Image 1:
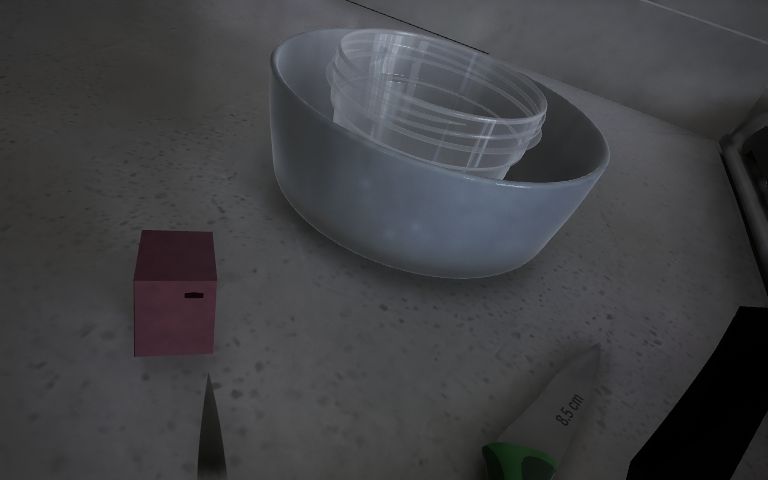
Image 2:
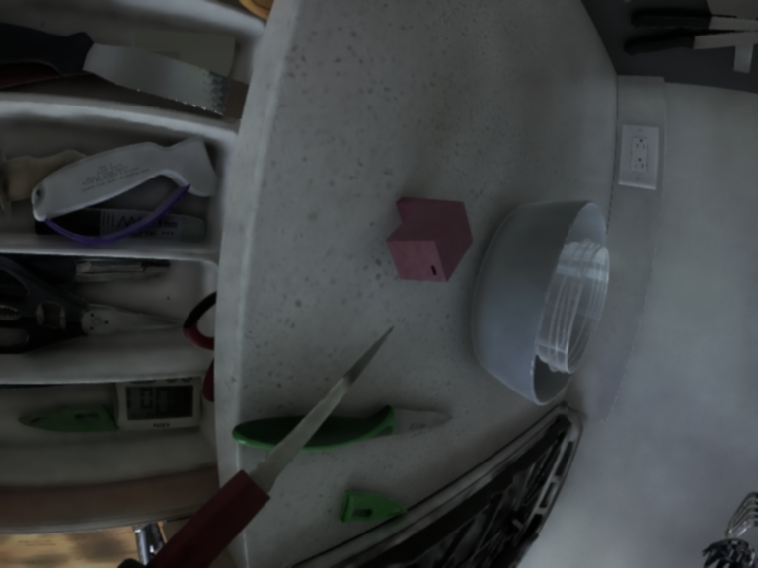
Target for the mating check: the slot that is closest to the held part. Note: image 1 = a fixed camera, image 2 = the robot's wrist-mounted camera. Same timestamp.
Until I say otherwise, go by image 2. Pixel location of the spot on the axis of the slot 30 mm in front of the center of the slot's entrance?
(402, 315)
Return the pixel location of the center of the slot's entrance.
(434, 270)
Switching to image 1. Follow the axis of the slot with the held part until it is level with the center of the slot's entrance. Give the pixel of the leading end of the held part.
(204, 304)
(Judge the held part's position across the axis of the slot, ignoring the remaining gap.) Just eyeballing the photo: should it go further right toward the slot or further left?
It should go further left.
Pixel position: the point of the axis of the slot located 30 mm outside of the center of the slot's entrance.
(195, 355)
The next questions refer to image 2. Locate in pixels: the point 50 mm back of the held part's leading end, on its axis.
(312, 422)
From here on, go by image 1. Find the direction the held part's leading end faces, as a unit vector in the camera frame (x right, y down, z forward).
[-0.28, -0.46, 0.84]
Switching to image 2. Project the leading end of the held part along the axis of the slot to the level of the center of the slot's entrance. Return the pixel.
(429, 275)
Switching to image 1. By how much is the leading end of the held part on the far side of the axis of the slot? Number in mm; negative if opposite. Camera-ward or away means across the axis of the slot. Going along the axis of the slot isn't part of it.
3
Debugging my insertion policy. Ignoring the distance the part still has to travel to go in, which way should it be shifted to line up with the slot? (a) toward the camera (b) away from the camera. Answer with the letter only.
a
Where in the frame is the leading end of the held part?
(208, 373)
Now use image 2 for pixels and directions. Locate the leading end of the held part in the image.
(393, 325)
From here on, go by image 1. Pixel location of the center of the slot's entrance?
(193, 295)
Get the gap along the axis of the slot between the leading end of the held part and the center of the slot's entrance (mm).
33 mm
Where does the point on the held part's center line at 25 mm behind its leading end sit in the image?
(211, 453)
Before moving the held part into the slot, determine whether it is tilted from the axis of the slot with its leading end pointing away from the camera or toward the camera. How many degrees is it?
Toward, 3°
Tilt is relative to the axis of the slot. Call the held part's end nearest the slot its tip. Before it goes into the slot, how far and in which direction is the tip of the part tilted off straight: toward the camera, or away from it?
3° toward the camera
